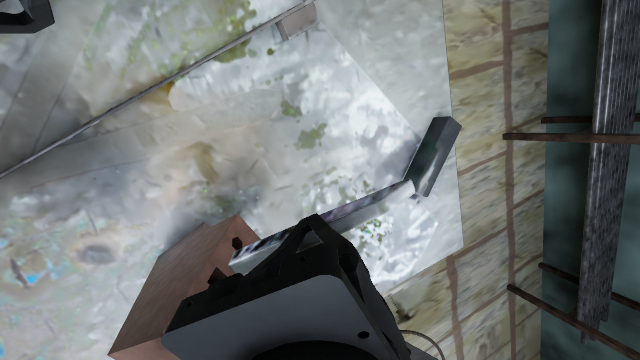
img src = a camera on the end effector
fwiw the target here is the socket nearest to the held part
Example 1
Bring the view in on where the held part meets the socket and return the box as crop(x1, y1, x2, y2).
crop(160, 200, 290, 330)
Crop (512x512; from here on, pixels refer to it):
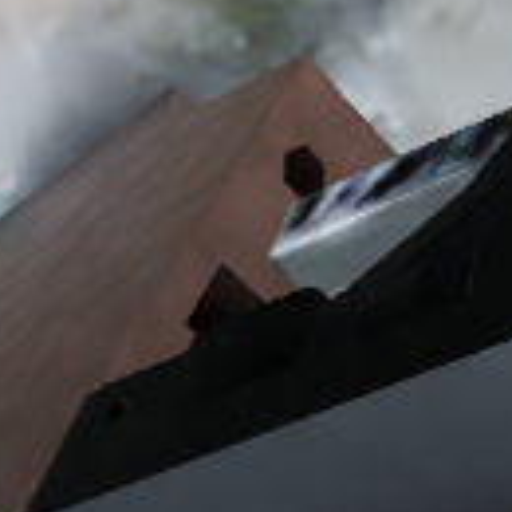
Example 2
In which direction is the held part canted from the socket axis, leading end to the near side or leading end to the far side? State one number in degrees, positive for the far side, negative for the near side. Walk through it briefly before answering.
Leading end at (299, 252)
30 mm back along its center line: (425, 198)
If it were straight, that would be at (414, 203)
The difference has a component of 13.2 px to the far side
At about 3.2 px/mm, that's 13.2 / 3.2 = 4.1 mm
Its rear end leans asin(4.1 / 30) = 8° that way, so its leading end points to the near side
Answer: -8
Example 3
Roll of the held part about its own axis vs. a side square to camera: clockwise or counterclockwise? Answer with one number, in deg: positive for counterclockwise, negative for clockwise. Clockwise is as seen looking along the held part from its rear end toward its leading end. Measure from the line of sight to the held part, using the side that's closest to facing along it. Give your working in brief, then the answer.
Across its leading end, its midline runs from (276, 228) to (320, 276)
Square to the camera, that would run from (287, 217) to (311, 288)
So it's rolled about 34° counterclockwise
Answer: +34
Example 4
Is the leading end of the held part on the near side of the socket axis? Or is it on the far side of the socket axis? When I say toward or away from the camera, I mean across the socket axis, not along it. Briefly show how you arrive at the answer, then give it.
Leading end at (299, 252), socket at (228, 314)
Gap along the axis ≈ 32.2 mm
Pushed straight in, it lands at (187, 300)
Its miss has a component of 36.4 px to the near side
Scale that way ≈ 3.94 px/mm
Offset = 36.4 / 3.94 = 9.2 mm
Answer: near side
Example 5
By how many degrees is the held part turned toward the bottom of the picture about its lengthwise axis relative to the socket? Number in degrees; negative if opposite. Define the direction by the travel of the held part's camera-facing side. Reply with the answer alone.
0
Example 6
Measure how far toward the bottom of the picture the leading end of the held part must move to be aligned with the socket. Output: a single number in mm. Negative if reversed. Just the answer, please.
+6.1
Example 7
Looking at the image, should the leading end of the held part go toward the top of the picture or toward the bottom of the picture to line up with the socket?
down
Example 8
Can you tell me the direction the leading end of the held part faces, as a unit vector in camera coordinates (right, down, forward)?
[-0.89, 0.42, 0.19]
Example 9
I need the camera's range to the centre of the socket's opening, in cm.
24.2 cm
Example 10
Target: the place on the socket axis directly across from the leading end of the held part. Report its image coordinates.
(338, 269)
